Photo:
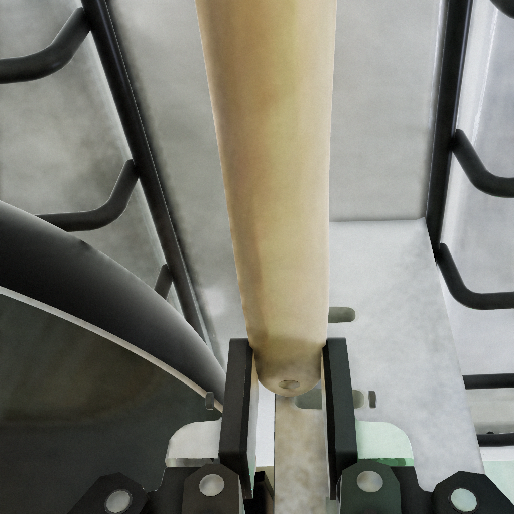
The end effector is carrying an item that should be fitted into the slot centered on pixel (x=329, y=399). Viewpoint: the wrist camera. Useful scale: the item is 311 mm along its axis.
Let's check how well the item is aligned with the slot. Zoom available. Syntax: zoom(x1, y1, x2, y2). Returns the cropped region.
zoom(160, 210, 410, 460)
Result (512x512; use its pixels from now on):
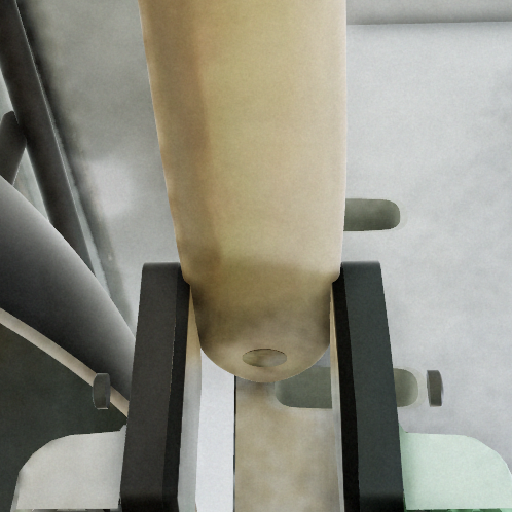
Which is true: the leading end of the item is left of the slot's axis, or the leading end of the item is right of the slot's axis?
Left
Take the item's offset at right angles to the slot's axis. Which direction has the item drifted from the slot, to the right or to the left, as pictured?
It has drifted to the left.
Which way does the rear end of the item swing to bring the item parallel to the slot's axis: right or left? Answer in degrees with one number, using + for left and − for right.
-1
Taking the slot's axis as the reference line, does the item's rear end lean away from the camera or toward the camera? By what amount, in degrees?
9 deg toward
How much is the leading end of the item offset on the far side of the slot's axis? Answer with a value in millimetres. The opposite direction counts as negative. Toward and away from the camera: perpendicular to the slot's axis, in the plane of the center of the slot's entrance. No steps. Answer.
1.5
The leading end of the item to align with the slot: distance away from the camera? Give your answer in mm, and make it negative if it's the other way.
-1.5
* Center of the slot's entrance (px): [346, 387]
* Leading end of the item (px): [266, 365]
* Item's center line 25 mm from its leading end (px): [259, 291]
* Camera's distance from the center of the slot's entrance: 19.2 cm
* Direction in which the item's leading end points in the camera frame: [0.08, 0.57, 0.82]
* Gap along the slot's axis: 3.3 mm
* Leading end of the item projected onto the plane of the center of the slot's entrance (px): [266, 376]
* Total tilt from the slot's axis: 9 deg
